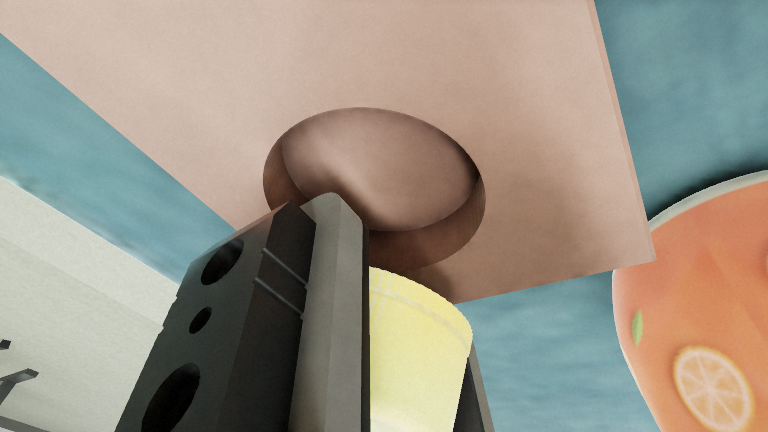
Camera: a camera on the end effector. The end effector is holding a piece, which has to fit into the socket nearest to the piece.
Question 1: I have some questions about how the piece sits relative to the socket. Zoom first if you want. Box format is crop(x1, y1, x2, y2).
crop(160, 42, 550, 432)
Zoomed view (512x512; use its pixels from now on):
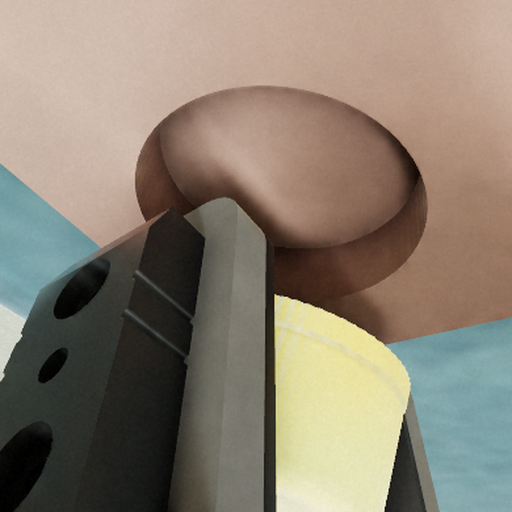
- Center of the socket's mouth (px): (278, 214)
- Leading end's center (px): (288, 355)
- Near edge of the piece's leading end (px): (297, 299)
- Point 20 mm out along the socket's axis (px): (250, 363)
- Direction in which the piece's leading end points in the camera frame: [0.30, -0.77, 0.57]
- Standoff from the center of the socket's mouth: 0.97 cm
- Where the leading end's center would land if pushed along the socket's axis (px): (297, 294)

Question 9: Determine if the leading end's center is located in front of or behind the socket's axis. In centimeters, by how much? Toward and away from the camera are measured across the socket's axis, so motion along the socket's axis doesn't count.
Behind, 1.52 cm

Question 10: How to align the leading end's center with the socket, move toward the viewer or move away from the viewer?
Toward

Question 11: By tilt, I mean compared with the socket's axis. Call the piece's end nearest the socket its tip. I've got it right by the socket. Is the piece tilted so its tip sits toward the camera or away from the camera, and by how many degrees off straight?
Tip toward the camera, 8.4°

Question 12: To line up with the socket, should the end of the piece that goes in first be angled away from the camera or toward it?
away

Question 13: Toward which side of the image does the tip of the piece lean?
Right

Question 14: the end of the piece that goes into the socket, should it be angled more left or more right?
left

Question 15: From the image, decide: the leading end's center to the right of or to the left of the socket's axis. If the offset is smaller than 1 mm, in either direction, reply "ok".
Right
